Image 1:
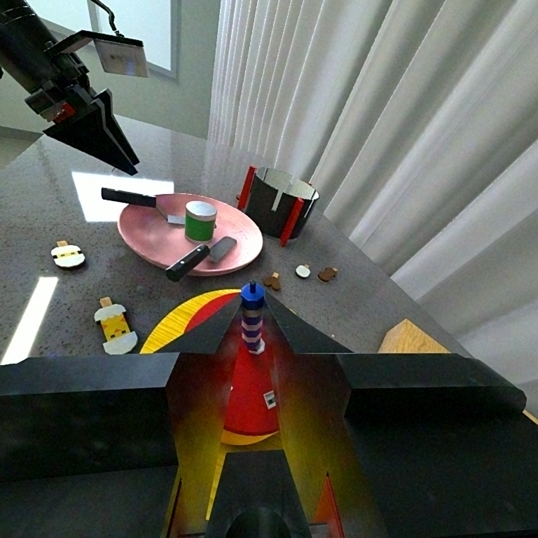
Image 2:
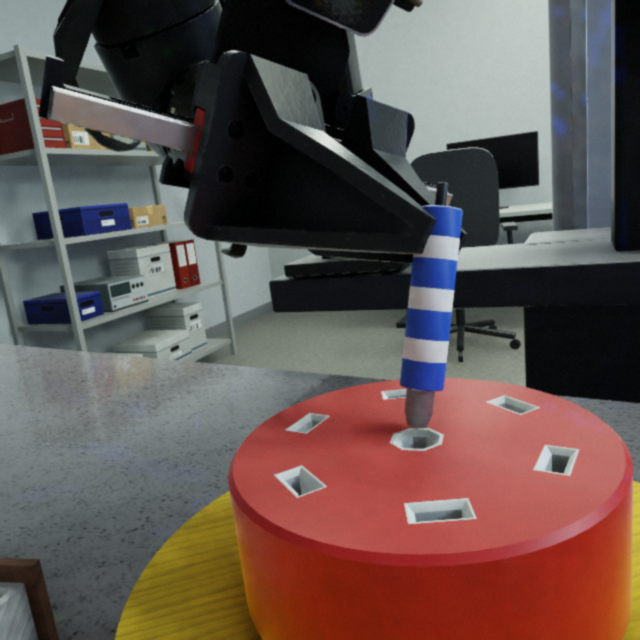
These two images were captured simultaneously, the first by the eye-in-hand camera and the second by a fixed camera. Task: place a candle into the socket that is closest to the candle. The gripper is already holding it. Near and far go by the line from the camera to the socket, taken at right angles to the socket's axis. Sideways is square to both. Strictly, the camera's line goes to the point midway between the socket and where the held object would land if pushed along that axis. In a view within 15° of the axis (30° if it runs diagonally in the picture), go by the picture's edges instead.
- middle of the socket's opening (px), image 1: (255, 344)
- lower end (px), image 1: (251, 347)
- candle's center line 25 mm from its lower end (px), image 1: (251, 328)
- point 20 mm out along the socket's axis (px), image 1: (263, 330)
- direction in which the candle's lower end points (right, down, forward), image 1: [-0.07, 0.74, 0.67]
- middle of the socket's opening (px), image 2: (416, 438)
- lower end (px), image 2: (417, 425)
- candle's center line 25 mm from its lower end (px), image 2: (426, 338)
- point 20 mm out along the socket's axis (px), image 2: (411, 369)
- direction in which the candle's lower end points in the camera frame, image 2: [-0.09, 0.99, 0.06]
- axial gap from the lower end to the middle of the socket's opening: 0.2 cm
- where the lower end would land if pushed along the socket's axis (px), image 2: (417, 431)
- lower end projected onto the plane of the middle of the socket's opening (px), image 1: (250, 348)

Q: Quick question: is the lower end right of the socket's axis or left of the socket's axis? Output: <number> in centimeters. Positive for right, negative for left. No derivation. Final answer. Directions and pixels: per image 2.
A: 0.0

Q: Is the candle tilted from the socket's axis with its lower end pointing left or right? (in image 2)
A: left

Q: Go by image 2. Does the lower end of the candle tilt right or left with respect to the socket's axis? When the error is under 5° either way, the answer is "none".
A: left

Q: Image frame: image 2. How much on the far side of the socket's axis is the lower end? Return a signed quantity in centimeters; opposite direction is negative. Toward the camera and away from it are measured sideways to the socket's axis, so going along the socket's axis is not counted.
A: 0.5

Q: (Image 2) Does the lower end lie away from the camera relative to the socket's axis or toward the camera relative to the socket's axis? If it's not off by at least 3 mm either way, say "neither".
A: away

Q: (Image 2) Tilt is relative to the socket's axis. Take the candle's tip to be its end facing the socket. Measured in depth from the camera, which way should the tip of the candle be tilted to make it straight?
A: Away from the camera

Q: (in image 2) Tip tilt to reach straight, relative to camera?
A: 10° away from the camera.

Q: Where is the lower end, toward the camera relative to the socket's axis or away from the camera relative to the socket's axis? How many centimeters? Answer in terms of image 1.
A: 0.5 cm toward

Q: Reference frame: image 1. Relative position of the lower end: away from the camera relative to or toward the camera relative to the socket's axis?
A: toward
